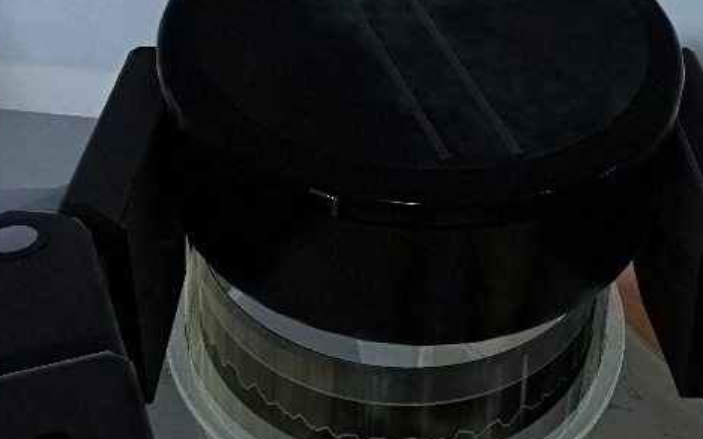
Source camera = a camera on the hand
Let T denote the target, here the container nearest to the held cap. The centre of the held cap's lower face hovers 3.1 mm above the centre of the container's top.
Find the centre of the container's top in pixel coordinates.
(404, 208)

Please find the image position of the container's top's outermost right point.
(619, 222)

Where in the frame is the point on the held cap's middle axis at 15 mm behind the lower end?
(422, 57)

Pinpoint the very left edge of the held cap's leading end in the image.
(175, 148)

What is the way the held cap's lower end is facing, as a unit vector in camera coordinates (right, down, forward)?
[-0.07, 0.77, 0.63]

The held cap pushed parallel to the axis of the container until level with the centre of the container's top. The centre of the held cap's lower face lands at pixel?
(414, 184)

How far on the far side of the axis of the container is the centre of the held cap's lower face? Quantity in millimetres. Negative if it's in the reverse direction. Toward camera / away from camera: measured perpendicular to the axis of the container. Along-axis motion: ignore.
4.2

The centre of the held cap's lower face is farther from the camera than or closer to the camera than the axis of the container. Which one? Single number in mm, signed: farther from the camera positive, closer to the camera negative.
4.2
